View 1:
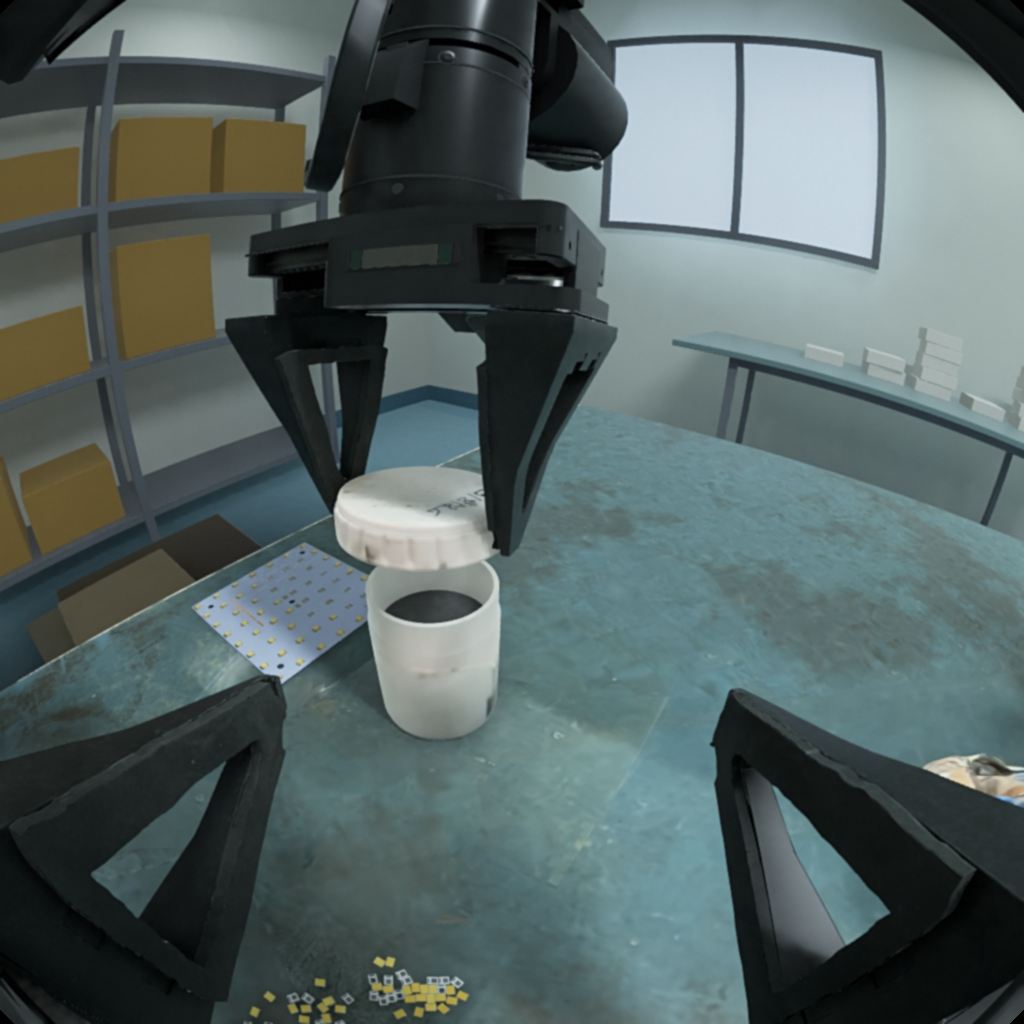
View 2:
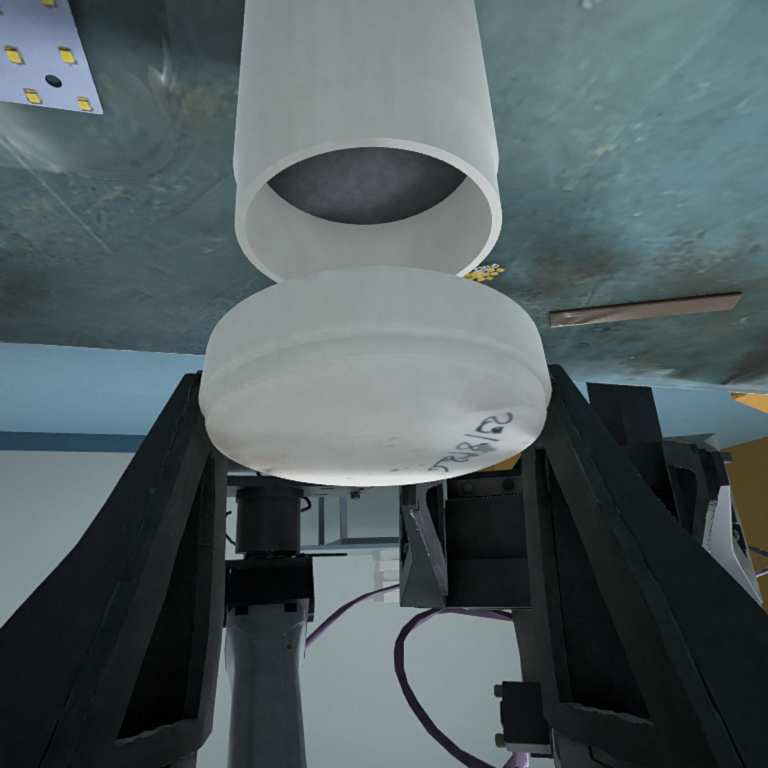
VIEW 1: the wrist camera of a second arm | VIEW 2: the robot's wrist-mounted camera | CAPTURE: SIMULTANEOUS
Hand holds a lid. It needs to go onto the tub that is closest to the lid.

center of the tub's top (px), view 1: (432, 583)
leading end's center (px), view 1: (423, 531)
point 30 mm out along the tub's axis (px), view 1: (428, 516)
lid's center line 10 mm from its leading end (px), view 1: (423, 505)
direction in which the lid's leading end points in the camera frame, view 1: [-0.06, 0.93, 0.37]
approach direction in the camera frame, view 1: [-0.04, 0.88, 0.47]
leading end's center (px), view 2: (375, 366)
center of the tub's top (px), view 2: (369, 239)
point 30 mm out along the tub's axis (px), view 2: (375, 376)
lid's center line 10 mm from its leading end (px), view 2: (376, 413)
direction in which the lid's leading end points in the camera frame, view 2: [-0.03, -0.89, 0.45]
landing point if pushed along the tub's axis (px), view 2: (370, 252)
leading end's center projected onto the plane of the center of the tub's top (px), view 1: (427, 589)
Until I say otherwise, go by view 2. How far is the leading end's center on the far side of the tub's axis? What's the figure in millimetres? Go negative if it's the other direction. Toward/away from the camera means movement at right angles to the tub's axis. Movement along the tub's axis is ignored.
4.6
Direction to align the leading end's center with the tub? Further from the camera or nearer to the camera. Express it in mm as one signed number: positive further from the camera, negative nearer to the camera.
-4.6
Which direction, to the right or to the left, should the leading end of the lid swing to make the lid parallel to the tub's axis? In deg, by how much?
1° left
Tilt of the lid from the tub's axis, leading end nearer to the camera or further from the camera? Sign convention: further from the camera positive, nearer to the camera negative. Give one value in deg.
6
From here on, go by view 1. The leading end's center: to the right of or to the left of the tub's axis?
left
